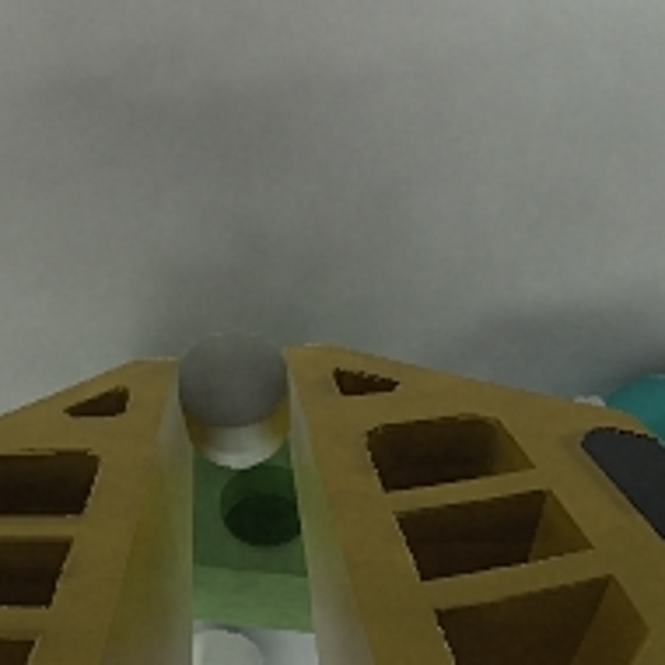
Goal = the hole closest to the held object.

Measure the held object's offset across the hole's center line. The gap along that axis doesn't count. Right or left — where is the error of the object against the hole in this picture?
Left

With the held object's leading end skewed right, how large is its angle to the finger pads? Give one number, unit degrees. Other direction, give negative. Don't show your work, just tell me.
0

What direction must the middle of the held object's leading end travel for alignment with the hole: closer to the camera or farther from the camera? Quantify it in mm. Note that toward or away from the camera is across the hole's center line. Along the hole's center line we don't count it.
4.0 mm farther

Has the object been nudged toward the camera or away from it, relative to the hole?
Toward it
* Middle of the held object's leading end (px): [242, 452]
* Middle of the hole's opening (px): [266, 504]
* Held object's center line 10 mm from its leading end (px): [237, 415]
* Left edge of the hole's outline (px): [219, 504]
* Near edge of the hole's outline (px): [265, 547]
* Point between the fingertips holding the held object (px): [235, 389]
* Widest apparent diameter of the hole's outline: 94 px
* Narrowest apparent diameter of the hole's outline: 83 px
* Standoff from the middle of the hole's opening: 25.7 mm
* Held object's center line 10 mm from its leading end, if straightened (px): [241, 412]
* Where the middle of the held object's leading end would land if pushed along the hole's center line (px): [243, 529]
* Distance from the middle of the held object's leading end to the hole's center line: 5.1 mm
